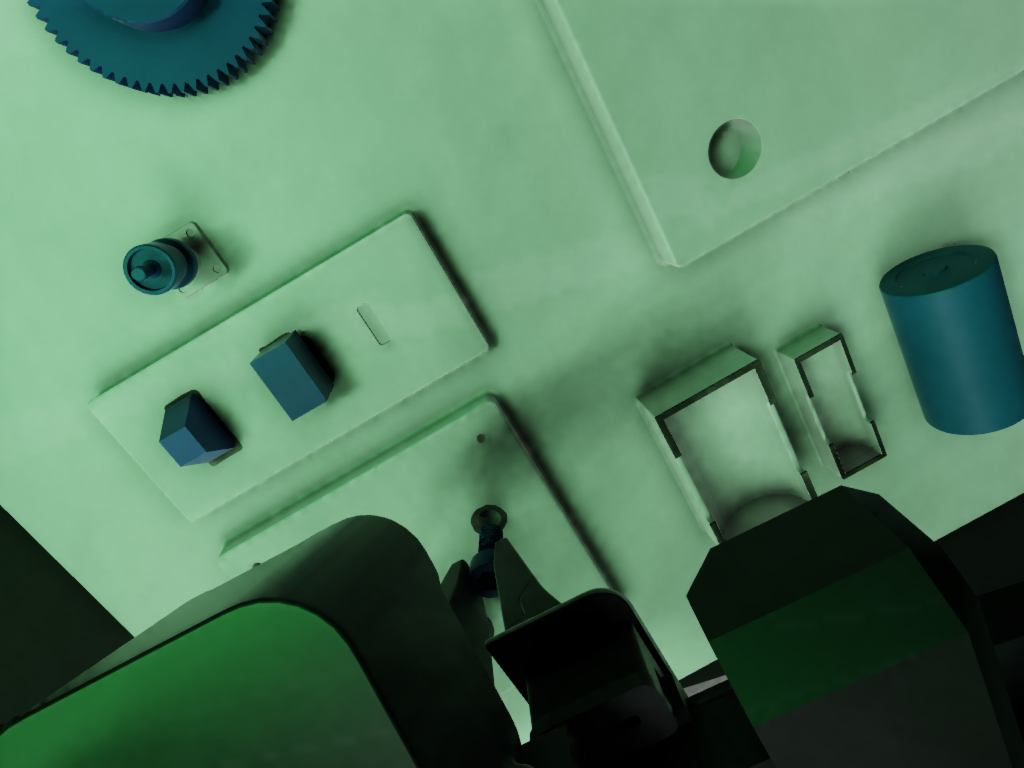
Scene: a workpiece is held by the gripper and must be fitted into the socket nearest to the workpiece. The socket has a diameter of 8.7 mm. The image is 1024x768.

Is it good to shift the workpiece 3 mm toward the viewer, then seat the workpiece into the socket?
Not yet. Swing the workpiece's tail end 6 deg to the right, pivoting on its leading end. Then make that move, and guide it straight in.
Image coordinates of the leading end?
(491, 533)
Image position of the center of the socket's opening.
(489, 520)
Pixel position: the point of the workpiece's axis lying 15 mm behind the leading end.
(490, 557)
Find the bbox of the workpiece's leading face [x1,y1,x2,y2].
[479, 523, 503, 543]
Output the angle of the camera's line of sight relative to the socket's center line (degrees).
31
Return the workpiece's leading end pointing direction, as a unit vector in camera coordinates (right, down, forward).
[-0.02, -0.31, 0.95]
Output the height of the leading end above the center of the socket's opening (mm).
4
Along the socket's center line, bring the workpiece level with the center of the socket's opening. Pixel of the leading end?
(490, 526)
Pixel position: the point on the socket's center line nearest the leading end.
(490, 527)
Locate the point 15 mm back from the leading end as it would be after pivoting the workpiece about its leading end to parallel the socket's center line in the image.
(495, 557)
